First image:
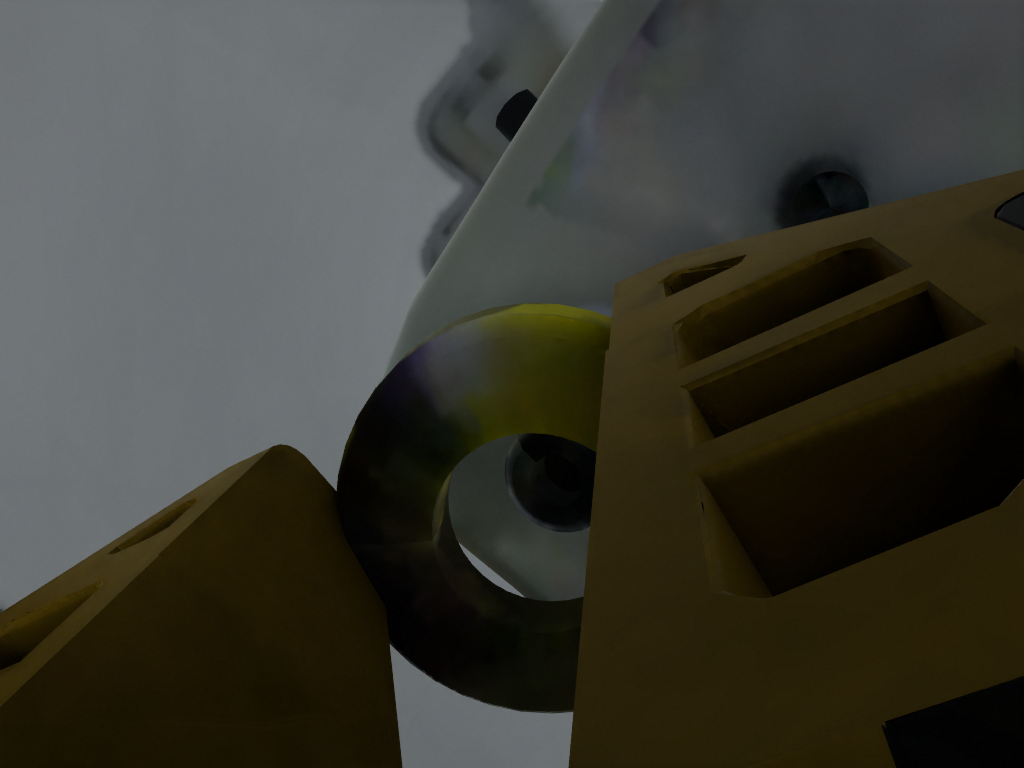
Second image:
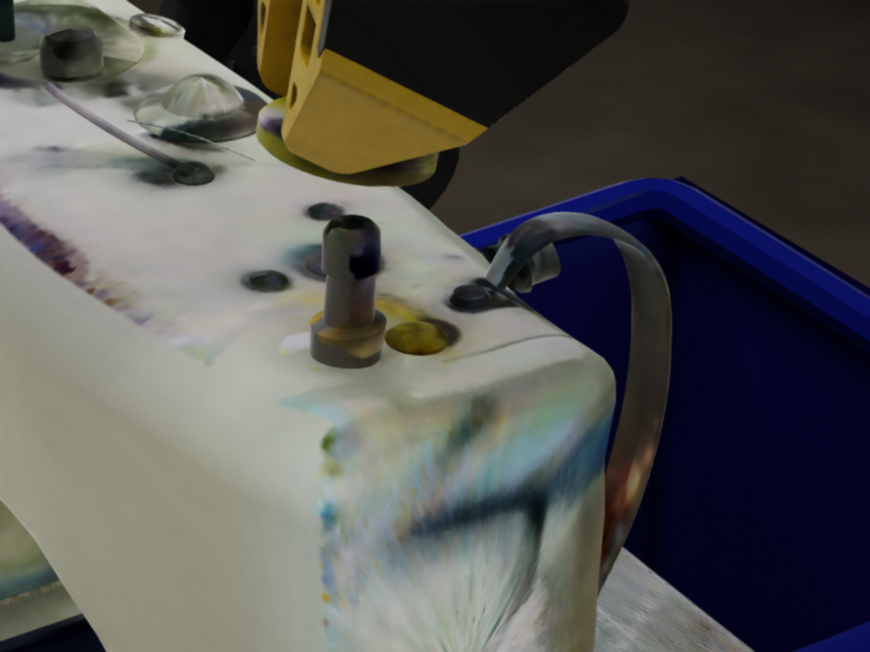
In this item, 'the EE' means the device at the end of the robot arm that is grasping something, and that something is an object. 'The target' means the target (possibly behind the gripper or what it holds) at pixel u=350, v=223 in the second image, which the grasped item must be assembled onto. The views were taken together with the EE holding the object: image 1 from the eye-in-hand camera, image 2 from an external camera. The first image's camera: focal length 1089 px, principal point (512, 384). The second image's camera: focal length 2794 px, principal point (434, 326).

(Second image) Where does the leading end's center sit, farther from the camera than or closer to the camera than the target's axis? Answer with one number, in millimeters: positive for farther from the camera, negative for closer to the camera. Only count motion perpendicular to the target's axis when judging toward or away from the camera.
2.0

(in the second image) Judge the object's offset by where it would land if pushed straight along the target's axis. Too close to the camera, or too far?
Too far.

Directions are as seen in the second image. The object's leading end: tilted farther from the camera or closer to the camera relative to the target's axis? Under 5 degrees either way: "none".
none

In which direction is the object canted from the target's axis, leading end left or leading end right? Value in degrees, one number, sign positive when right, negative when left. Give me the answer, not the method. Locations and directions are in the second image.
-10

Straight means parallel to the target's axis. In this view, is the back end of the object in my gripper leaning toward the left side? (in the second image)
No

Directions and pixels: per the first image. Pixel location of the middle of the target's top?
(556, 480)

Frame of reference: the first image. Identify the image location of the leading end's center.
(541, 507)

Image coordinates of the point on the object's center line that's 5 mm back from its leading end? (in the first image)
(534, 533)

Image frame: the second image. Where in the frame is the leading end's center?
(345, 151)

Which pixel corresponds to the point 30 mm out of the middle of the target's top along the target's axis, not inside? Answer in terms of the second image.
(351, 88)

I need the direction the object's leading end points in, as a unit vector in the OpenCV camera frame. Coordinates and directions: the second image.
[-0.19, 0.88, 0.43]

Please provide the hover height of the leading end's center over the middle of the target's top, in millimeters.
15.3 mm

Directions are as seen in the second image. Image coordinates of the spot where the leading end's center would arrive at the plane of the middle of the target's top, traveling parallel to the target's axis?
(345, 219)

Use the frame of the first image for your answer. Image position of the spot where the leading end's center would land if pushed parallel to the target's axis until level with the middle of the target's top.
(572, 465)
